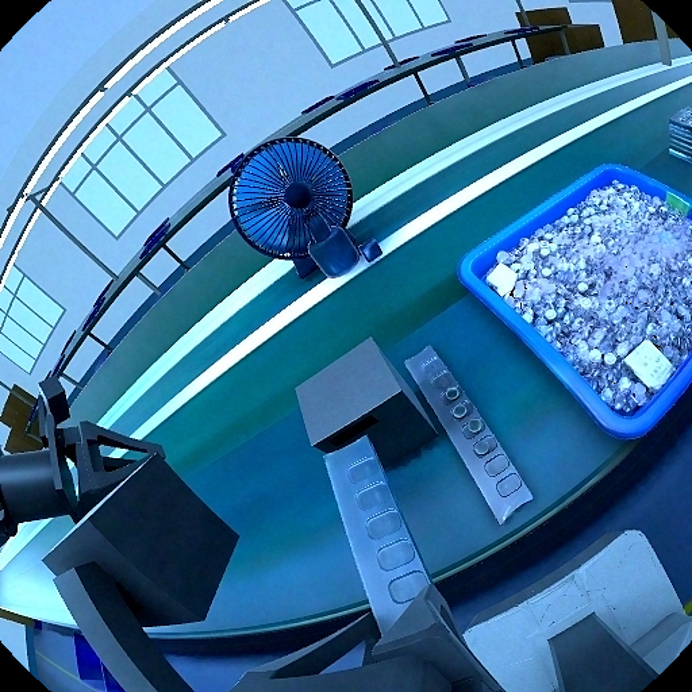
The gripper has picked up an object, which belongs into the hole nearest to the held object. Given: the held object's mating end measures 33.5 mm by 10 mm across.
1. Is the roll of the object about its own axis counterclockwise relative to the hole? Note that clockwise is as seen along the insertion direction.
No

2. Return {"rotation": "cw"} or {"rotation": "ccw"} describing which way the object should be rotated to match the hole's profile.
{"rotation": "ccw"}

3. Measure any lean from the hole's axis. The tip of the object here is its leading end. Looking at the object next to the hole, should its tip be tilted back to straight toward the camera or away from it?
Its tip should be tilted back toward the camera.

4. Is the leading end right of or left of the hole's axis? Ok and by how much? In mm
8 mm left

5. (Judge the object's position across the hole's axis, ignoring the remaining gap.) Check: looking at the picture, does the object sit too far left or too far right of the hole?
Too far left

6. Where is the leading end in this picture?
(347, 448)

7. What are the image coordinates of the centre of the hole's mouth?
(353, 431)

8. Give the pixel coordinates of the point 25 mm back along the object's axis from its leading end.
(357, 477)

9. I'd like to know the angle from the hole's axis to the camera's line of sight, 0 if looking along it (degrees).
59

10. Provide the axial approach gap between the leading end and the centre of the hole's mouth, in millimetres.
11

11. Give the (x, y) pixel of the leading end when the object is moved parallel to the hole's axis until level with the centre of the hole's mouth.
(342, 435)

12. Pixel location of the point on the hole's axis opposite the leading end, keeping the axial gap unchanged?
(358, 444)
